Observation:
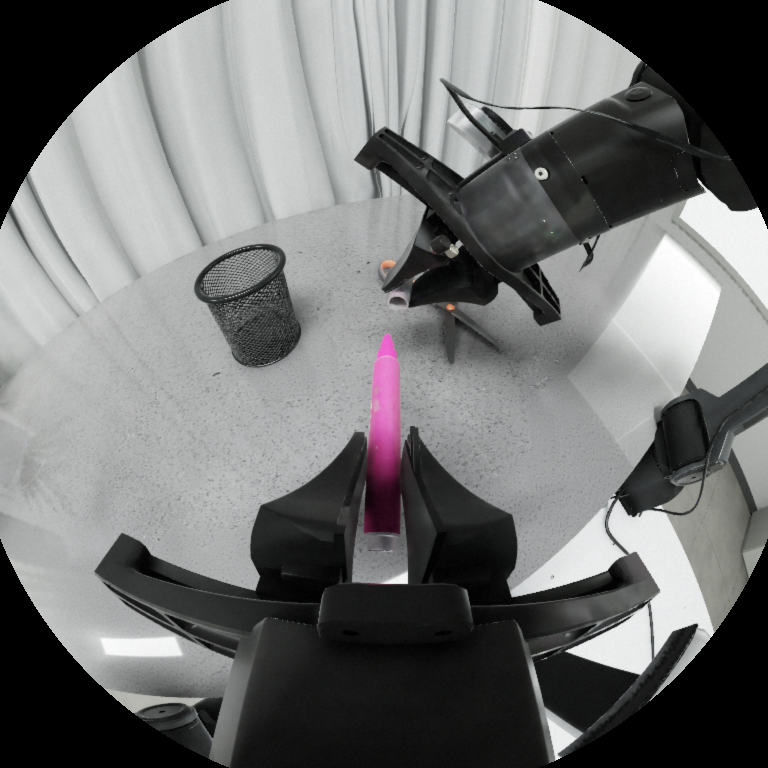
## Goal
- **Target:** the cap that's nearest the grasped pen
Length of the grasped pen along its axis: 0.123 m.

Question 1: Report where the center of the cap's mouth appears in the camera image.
[397, 303]
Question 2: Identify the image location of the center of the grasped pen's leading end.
[387, 334]
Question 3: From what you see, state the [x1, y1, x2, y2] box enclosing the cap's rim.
[389, 296, 406, 309]
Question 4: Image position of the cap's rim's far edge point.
[396, 309]
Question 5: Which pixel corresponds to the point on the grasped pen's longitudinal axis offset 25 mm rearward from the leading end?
[386, 364]
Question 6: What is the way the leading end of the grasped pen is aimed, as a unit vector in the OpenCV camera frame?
[0.03, -0.80, 0.61]
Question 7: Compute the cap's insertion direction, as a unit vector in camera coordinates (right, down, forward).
[0.18, -0.85, 0.50]
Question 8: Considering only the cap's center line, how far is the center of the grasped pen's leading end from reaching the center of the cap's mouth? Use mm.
34 mm
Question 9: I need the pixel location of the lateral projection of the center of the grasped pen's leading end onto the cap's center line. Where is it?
[390, 339]
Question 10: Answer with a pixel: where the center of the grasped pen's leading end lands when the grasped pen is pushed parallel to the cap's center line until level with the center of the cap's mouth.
[395, 298]
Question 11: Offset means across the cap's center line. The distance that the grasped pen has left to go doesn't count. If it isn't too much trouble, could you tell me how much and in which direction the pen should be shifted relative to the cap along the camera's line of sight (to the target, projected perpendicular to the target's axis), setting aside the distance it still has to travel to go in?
4 mm away from the camera
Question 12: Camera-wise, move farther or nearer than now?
Farther
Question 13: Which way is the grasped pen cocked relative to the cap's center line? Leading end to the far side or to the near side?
far side
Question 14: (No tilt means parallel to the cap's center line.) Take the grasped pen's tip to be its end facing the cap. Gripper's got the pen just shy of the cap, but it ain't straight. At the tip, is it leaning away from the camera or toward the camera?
Away
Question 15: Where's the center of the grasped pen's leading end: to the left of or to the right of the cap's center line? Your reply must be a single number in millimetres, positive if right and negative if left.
-2
